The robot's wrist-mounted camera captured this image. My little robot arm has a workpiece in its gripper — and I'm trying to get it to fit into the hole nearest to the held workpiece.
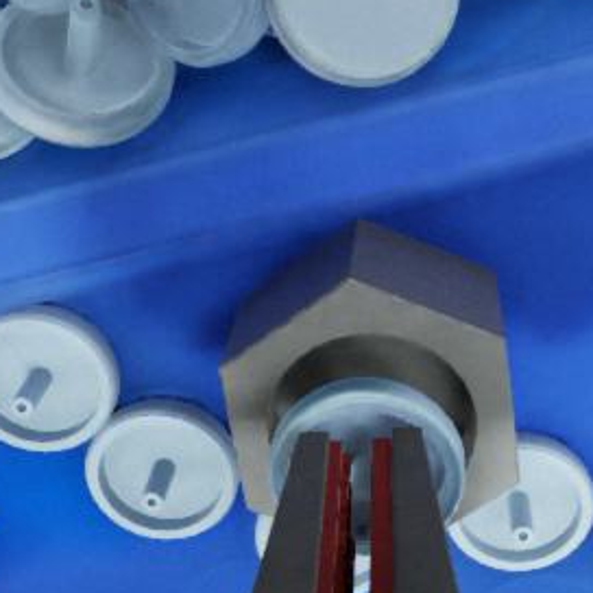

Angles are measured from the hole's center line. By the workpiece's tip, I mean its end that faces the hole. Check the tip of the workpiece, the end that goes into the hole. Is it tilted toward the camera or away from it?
Toward the camera
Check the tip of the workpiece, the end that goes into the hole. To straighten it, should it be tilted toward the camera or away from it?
Away from it
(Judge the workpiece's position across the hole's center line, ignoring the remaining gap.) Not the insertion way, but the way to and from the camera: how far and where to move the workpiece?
2.9 mm farther from the camera
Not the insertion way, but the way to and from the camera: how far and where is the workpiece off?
2.9 mm too close to the camera
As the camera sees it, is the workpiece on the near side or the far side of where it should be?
the near side
